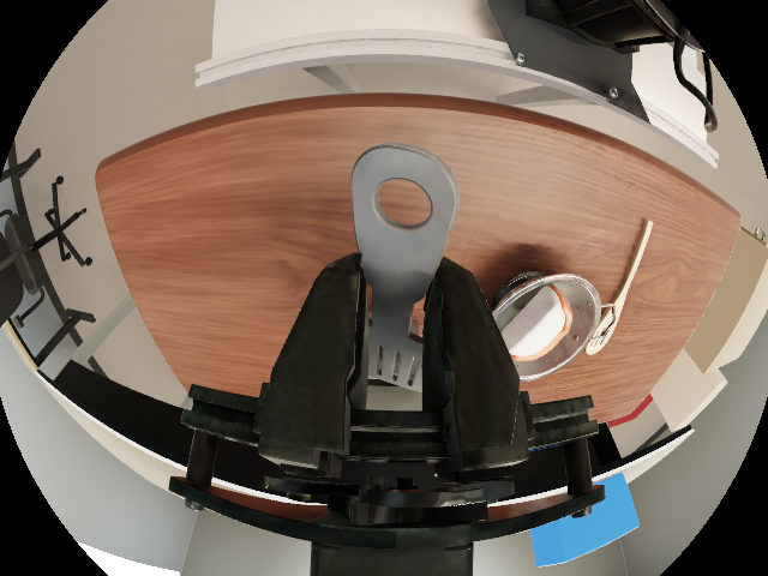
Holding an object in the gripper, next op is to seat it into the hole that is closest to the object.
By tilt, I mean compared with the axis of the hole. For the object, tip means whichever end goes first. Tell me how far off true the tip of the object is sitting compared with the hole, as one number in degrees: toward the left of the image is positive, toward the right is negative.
2°
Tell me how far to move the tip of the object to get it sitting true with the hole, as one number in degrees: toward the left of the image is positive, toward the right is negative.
-2°
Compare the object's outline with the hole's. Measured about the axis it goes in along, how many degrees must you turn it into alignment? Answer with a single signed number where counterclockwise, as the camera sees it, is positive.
+20 degrees
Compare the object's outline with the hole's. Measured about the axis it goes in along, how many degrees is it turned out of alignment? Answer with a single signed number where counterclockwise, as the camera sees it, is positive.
-20 degrees
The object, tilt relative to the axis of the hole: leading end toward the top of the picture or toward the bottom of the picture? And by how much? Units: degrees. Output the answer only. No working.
19° down
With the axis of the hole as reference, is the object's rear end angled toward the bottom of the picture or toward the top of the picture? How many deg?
19° up
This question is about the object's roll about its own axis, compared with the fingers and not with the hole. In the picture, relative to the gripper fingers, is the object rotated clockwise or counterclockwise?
It's rotated clockwise.
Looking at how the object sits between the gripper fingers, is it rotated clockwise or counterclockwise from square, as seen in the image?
Clockwise
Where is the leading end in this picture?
[386, 380]
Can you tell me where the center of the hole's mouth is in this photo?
[372, 379]
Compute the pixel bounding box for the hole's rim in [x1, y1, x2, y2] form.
[328, 370, 416, 386]
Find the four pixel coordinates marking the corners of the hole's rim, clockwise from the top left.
[329, 370], [416, 374], [416, 386], [328, 382]
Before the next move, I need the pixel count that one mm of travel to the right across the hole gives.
2.1
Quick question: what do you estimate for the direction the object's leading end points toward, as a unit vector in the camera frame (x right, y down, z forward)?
[-0.03, 0.69, 0.72]
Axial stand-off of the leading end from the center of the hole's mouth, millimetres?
Can't tell exactly from nearly end-on: roughly 0 to 9 mm. A side view would help.
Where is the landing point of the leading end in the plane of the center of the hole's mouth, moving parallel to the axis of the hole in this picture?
[387, 381]
